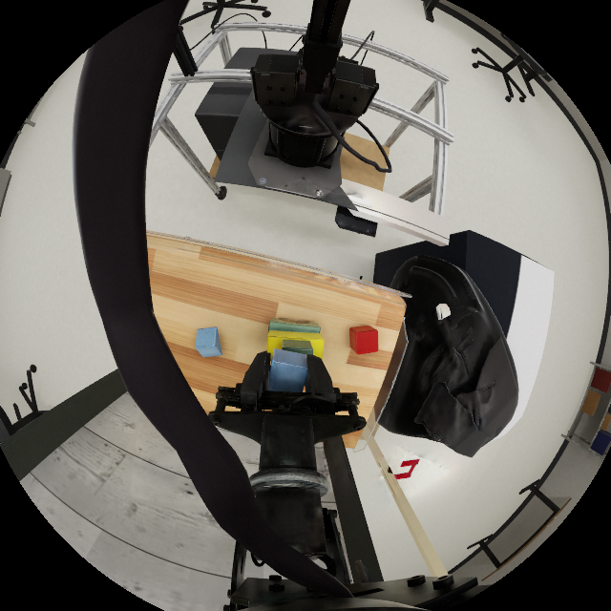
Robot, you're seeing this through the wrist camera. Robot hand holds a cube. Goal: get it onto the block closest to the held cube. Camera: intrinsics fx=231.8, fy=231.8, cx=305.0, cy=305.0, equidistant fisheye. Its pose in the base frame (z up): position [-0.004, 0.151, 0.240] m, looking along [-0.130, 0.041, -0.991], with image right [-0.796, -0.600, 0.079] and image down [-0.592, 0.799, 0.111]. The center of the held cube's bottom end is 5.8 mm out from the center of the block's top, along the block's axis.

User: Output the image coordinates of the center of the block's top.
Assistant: (296, 363)
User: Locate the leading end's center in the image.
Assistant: (287, 365)
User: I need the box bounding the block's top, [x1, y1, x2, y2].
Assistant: [280, 347, 313, 378]
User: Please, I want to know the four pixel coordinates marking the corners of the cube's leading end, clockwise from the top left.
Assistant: (274, 347), (306, 354), (299, 382), (268, 376)
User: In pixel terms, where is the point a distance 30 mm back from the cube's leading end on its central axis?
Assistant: (287, 380)
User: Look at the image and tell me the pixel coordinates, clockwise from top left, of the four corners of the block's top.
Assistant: (281, 347), (313, 348), (311, 378), (280, 376)
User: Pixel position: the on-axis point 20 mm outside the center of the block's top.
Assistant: (297, 371)
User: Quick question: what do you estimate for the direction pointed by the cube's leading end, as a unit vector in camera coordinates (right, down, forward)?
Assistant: [-0.08, -0.13, 0.99]
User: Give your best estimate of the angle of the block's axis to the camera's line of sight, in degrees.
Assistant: 21°
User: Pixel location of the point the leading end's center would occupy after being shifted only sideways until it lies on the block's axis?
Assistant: (297, 365)
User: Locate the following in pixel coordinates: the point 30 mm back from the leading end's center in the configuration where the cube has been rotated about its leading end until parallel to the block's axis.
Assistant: (287, 379)
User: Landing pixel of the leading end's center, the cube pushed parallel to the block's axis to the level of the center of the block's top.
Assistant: (287, 363)
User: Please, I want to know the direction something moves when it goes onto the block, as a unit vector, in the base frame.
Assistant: [0.00, 0.00, -1.00]
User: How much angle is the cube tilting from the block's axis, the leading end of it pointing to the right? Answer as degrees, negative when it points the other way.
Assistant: 0
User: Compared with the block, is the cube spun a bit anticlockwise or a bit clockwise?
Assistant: clockwise
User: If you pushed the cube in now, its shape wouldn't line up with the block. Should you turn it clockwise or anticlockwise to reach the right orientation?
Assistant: Turn it anticlockwise.
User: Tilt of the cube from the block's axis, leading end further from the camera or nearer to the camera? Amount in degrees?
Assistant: nearer, 1°
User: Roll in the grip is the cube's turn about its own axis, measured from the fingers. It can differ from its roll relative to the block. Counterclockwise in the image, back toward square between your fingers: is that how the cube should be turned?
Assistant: Yes
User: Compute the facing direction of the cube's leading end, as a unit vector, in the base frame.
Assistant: [0.01, -0.01, -1.00]
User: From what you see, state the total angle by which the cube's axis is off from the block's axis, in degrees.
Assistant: 1°
